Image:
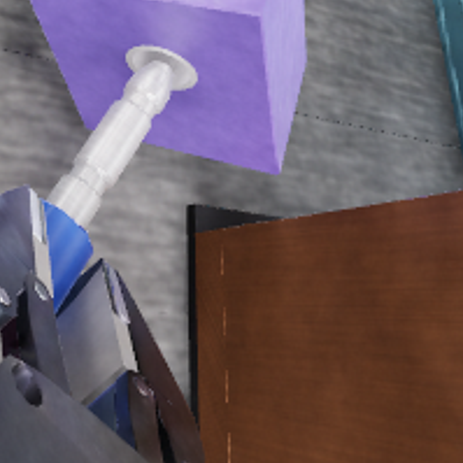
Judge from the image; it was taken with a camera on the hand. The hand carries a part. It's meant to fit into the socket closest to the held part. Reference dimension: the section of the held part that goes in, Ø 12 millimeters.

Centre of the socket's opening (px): (160, 68)
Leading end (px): (163, 68)
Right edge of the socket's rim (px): (189, 79)
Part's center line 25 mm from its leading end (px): (118, 135)
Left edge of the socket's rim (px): (132, 57)
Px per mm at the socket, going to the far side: 1.7
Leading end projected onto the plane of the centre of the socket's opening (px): (165, 62)
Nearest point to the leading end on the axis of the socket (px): (158, 74)
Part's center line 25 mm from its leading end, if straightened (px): (135, 144)
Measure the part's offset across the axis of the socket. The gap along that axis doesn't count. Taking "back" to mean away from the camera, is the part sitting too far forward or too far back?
too far forward
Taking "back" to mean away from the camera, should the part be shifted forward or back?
back
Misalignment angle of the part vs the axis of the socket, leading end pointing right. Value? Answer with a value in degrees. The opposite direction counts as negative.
11.6
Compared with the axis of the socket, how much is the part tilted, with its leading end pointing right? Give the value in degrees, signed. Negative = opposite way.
11.6
